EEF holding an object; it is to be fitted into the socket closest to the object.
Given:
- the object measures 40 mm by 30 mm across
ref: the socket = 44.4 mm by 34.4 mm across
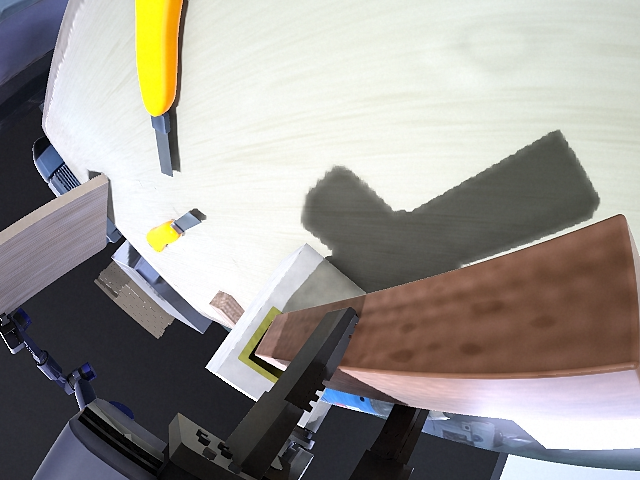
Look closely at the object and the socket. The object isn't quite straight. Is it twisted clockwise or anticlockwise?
anticlockwise
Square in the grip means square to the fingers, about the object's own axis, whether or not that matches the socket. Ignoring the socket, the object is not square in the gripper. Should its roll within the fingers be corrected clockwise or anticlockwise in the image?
Clockwise
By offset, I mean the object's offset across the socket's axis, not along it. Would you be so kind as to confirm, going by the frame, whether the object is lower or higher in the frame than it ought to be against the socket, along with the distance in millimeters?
Higher, 4.1 mm
